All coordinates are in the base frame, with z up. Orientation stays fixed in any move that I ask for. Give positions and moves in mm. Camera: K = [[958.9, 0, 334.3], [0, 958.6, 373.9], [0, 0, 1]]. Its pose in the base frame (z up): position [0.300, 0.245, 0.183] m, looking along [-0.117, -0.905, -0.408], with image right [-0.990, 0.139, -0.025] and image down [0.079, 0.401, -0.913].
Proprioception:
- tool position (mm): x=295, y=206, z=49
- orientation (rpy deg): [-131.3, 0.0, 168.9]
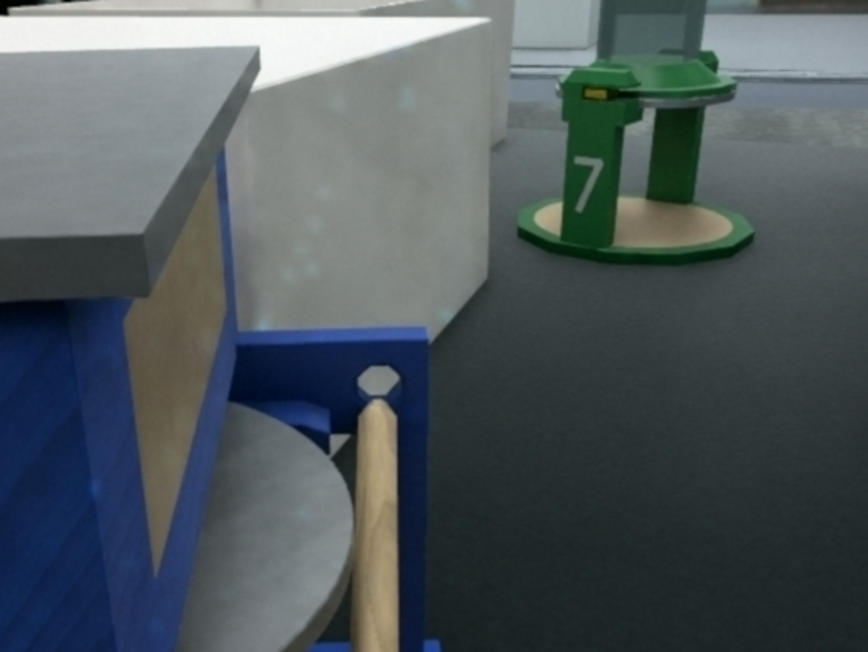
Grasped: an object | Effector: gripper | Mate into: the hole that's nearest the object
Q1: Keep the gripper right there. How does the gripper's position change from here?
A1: x=0, y=0, z=0
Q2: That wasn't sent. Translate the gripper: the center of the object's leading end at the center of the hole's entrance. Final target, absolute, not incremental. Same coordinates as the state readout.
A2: x=294, y=204, z=52
